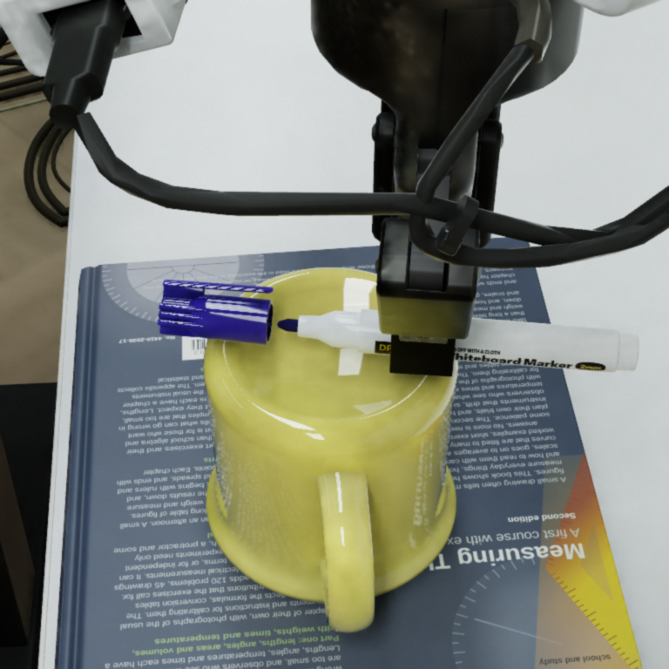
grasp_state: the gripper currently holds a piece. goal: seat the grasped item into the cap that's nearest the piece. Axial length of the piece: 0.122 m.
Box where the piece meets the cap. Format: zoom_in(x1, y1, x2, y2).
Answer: zoom_in(240, 260, 350, 370)
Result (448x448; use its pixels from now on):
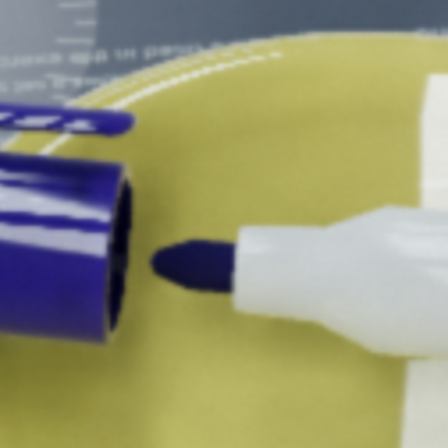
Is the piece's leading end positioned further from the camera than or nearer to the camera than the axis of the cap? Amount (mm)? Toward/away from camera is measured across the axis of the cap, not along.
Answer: Can't tell exactly from this view: probably between 5.0 mm nearer and 7.0 mm further. I'd look again from closer, or from another side.
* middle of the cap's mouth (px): [119, 255]
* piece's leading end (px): [149, 261]
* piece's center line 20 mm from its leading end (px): [386, 280]
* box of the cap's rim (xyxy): [107, 178, 130, 332]
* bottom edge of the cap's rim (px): [111, 333]
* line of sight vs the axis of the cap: 83.6 degrees
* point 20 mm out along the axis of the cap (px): [355, 278]
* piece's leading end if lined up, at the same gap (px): [151, 258]
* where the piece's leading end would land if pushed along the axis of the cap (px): [116, 258]
